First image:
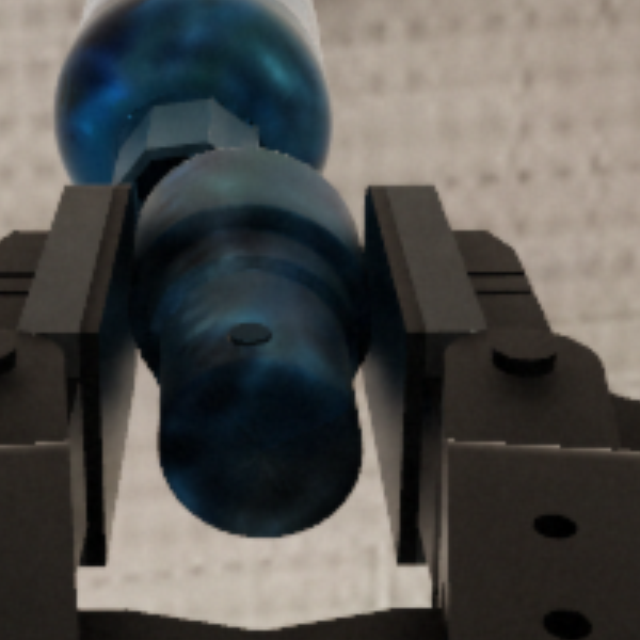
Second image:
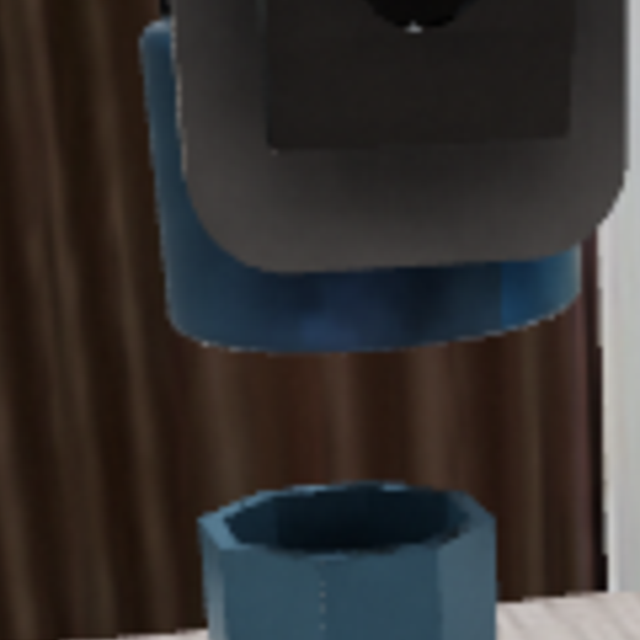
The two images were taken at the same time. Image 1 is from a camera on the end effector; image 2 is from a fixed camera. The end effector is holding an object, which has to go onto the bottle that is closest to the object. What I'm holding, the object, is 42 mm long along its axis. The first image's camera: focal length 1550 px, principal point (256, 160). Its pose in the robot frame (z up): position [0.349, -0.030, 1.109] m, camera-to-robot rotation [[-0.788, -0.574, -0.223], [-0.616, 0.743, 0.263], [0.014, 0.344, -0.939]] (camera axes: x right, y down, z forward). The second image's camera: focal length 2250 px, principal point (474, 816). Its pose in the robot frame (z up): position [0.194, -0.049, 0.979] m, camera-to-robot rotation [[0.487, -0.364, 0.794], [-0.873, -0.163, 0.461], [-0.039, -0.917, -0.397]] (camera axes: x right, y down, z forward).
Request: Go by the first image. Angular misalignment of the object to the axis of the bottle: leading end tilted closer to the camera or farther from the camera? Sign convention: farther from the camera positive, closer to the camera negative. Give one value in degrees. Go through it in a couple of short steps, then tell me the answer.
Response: Leading end at (247, 248)
30 mm back along its center line: (247, 383)
If it were straight, that would be at (250, 379)
The difference has a component of 3.4 px farther from the camera
At about 9.82 px/mm, that's 3.4 / 9.82 = 0.3 mm
Its back end leans asin(0.3 / 30) = 1° that way, so its leading end points closer to the camera
Final answer: -1
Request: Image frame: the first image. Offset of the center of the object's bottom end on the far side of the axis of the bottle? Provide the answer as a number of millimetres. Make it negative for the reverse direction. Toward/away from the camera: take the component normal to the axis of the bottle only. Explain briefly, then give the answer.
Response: The first image: leading end at (247, 248), bottle at (187, 217)
The second image: leading end at (376, 313), bottle at (343, 517)
Let g be the gap along the axis, d the offset away from the first image's camera, and s the offset to the right in the first image
s ≈ 6.9 mm
In the first image it looks 2.9 mm out along the axis: 0.38 g + 0.92 d - 0.05 s = 2.9
In the second image it looks 11.7 mm out along the axis: 0.96 g - 0.01 d - 0.27 s = 11.7
Solving: g = 14.1 mm, d = -2.3 mm
Final answer: -2.3
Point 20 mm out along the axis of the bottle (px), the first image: (182, 289)
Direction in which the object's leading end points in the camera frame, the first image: [-0.01, -0.35, 0.93]
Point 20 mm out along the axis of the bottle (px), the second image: (323, 195)
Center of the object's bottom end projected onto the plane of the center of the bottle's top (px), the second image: (389, 544)
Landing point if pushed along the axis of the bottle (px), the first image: (246, 200)
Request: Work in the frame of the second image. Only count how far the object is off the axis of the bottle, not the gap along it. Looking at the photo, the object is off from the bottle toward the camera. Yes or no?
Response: Yes
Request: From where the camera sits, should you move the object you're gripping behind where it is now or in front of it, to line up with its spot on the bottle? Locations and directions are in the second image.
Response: Behind
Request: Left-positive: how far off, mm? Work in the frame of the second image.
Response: -2.8 mm
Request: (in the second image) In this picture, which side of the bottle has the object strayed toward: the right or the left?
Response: It has strayed toward the right.
